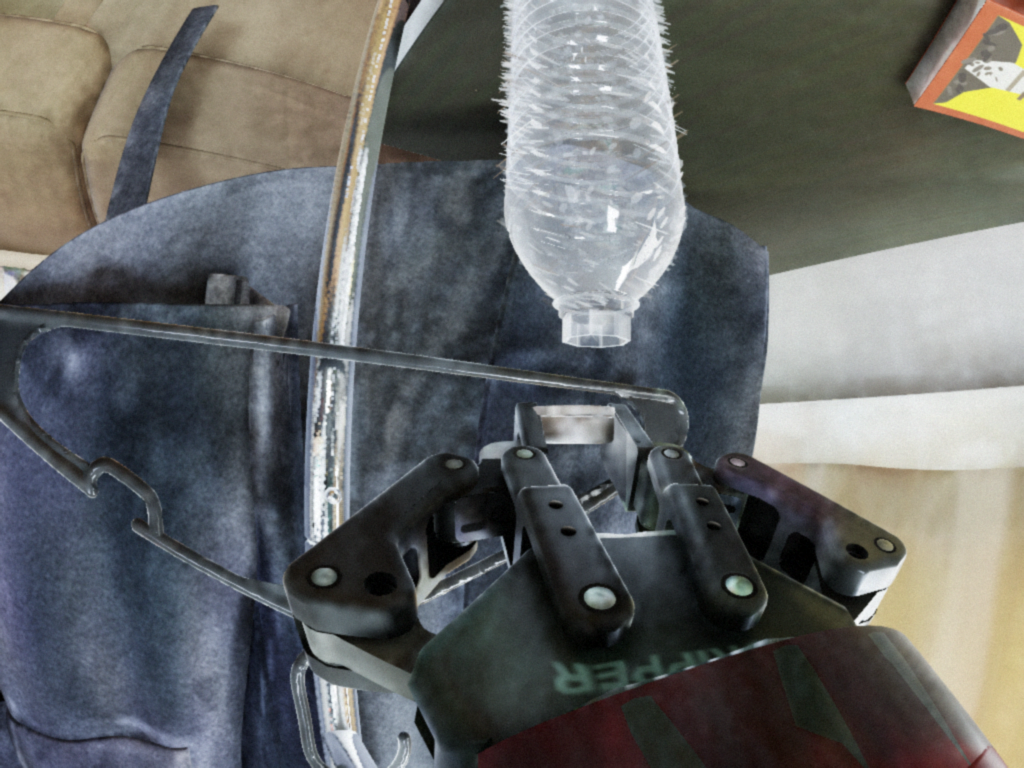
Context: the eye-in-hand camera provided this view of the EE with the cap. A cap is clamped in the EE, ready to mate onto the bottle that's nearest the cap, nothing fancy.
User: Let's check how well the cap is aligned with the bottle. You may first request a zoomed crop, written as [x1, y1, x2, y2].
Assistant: [520, 270, 680, 430]
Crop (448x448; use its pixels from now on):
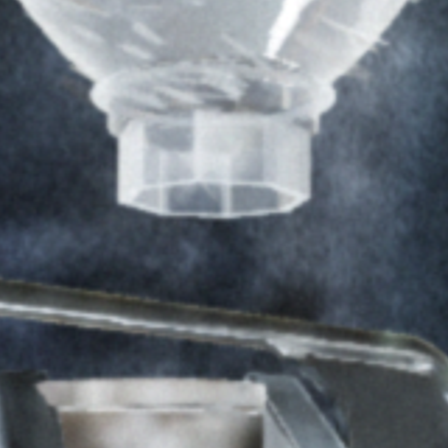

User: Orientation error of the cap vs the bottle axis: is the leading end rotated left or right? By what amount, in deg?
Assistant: left, 1 degree

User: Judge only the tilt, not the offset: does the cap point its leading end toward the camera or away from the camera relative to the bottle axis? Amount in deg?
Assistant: 0 degrees

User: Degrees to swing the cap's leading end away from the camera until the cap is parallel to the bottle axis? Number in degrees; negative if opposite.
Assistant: 0
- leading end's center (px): [148, 385]
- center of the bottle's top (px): [213, 199]
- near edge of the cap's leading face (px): [145, 378]
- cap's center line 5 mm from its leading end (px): [148, 427]
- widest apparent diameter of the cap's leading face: 234 px
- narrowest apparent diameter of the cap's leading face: 14 px
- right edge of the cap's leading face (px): [265, 385]
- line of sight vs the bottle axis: 79 degrees
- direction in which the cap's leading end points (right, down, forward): [0.01, -0.99, 0.10]
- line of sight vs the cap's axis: 87 degrees

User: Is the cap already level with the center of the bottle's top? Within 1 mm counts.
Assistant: no
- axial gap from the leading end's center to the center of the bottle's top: 21.9 mm
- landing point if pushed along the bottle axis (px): [151, 207]
